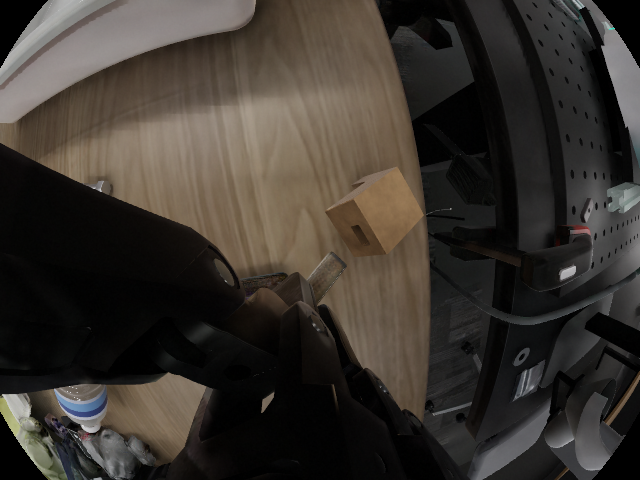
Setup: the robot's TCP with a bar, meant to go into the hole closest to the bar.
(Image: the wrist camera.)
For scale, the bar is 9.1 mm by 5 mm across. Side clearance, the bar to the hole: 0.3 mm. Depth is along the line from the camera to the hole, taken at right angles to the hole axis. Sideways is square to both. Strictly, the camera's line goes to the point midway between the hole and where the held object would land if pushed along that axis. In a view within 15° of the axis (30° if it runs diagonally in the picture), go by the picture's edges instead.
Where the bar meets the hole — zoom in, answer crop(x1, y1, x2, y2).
crop(310, 220, 420, 330)
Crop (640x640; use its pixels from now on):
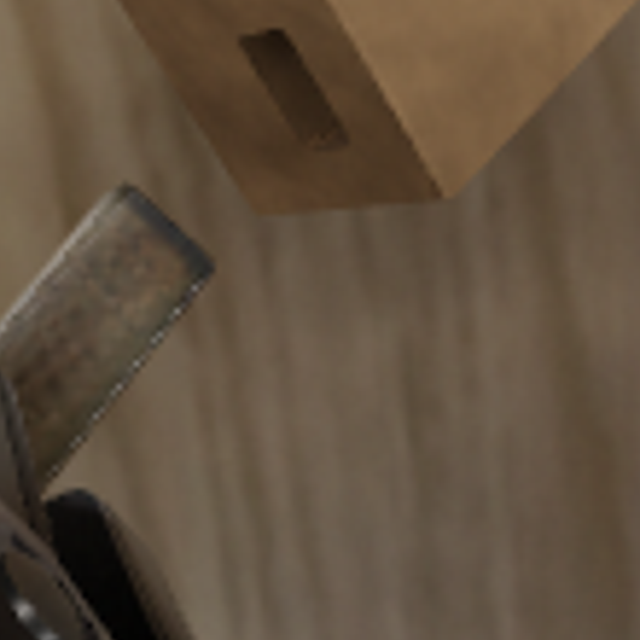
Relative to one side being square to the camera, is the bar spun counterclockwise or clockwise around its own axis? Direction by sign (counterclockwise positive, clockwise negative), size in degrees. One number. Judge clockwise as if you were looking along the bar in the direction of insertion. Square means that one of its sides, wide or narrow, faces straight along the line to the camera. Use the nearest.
-10
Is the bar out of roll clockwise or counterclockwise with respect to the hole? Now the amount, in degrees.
counterclockwise, 12°
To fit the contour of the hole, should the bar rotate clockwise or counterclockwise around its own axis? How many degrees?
clockwise, 12°
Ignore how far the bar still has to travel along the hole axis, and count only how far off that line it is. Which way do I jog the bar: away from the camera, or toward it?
toward
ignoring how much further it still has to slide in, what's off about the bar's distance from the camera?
it's too far
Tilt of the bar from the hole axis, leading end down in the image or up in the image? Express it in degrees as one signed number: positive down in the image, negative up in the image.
-9
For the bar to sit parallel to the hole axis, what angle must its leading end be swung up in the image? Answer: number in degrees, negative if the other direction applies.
-9
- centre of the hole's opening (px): (295, 92)
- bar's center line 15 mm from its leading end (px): (35, 386)
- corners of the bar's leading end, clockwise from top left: (101, 193), (128, 176), (223, 264), (193, 278)
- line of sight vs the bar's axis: 64°
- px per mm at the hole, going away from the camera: 8.0
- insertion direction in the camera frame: [0.71, -0.56, 0.43]
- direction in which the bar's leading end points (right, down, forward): [0.59, -0.67, 0.45]
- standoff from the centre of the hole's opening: 9.9 mm
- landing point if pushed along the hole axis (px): (251, 149)
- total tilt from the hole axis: 9°
